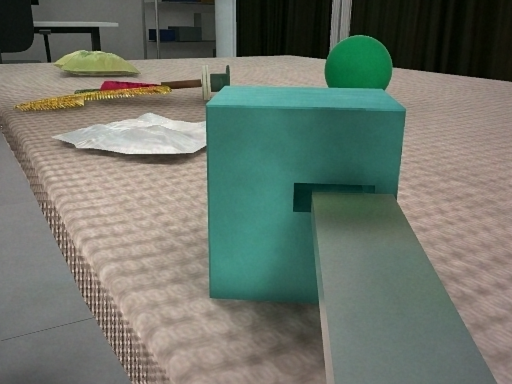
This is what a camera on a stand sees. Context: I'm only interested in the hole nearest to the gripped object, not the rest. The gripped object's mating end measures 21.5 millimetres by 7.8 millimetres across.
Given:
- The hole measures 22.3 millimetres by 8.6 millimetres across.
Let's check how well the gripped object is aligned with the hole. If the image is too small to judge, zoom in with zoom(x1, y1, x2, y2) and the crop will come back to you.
zoom(260, 120, 460, 320)
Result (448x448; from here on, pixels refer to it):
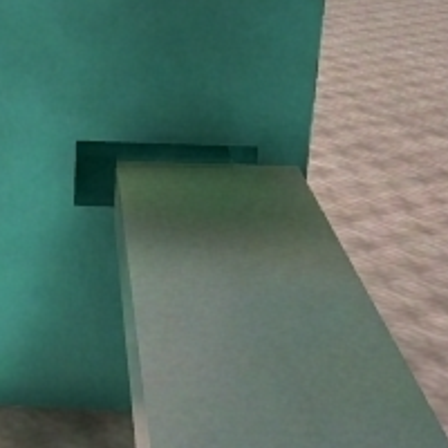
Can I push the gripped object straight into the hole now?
Not yet. Move the gripped object 4.2 mm to the left and 1.8 mm nearer to the camera. Then push it straight in.
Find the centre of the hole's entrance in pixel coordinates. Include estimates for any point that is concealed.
(164, 176)
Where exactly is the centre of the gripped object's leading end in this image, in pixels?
(204, 193)
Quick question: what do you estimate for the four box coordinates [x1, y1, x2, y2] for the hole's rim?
[73, 140, 258, 212]
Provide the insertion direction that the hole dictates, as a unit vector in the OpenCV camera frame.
[0.07, -0.32, 0.94]
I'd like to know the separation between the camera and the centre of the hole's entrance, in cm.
14.5 cm
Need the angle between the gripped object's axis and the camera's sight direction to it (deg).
21 degrees
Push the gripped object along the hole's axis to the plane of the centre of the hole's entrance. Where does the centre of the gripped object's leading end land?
(201, 181)
